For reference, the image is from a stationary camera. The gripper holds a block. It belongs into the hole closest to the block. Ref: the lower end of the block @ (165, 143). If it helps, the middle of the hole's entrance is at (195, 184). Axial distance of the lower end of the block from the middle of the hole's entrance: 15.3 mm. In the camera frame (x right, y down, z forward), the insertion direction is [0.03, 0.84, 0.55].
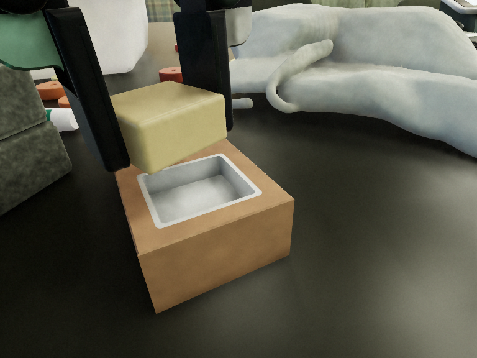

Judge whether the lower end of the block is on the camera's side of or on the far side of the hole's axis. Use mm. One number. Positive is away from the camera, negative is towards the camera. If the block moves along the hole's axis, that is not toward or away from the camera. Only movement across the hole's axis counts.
+5.1
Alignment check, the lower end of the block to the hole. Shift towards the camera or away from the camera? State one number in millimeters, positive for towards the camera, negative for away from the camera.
+5.1
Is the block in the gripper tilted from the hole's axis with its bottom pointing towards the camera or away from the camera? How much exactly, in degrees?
Away, 0.3°
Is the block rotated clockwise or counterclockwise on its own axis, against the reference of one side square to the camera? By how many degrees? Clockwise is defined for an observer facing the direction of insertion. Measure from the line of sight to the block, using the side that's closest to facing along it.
Counterclockwise, 31.1°
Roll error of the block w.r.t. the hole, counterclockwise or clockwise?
Counterclockwise
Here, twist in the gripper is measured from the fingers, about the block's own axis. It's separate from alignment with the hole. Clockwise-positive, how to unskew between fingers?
+9.8°
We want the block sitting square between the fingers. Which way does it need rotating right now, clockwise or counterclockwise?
It needs rotating clockwise, by 9.8°.
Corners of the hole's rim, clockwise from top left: (141, 176), (220, 155), (256, 192), (161, 224)
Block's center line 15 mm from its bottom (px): (157, 100)
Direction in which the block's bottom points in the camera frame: [0.03, 0.83, 0.55]
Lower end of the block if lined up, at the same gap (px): (190, 146)
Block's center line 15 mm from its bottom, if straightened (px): (157, 100)
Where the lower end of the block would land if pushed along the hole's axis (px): (172, 180)
